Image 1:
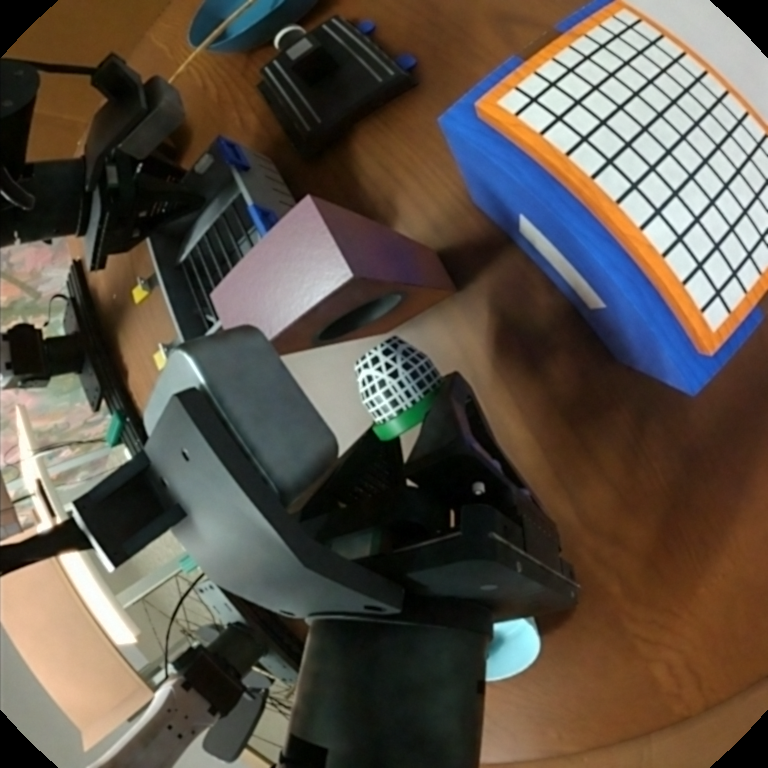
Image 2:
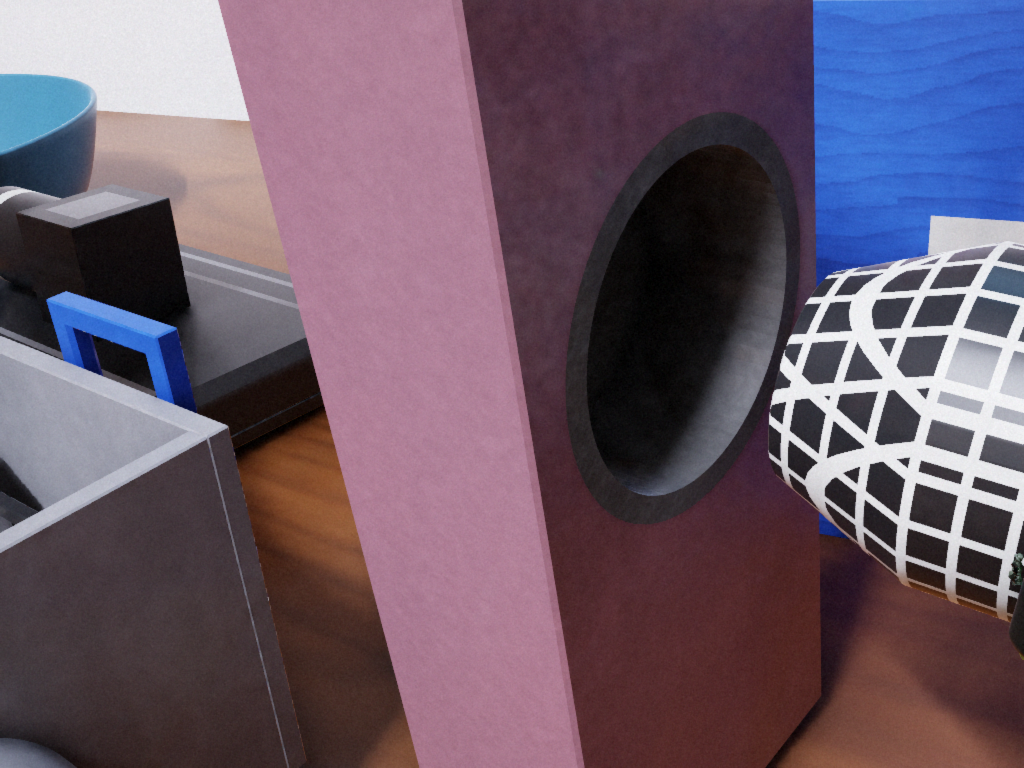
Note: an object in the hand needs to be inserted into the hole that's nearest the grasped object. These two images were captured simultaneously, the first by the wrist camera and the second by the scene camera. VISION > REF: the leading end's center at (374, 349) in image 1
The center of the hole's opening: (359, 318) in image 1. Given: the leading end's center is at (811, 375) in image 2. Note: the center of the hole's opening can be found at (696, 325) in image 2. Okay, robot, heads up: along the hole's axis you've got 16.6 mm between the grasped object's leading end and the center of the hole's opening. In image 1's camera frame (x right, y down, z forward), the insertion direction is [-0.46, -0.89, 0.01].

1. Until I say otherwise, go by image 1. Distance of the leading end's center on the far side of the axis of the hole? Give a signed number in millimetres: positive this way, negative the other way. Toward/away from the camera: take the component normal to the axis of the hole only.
2

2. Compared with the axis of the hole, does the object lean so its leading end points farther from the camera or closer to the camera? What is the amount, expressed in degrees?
closer, 2 deg

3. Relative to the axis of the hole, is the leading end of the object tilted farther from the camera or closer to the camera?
closer

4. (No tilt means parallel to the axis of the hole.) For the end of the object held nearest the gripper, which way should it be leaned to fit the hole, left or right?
left
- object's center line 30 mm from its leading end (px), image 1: (410, 400)
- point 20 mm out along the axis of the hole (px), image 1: (378, 355)
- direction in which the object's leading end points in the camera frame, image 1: [-0.57, -0.82, -0.02]
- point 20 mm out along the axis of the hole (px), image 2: (845, 361)
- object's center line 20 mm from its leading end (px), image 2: (988, 424)
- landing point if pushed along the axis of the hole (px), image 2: (690, 344)
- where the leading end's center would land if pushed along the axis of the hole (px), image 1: (359, 319)

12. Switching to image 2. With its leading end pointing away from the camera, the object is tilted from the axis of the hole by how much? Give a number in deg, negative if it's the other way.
-8

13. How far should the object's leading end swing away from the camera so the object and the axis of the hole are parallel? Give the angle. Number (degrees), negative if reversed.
8
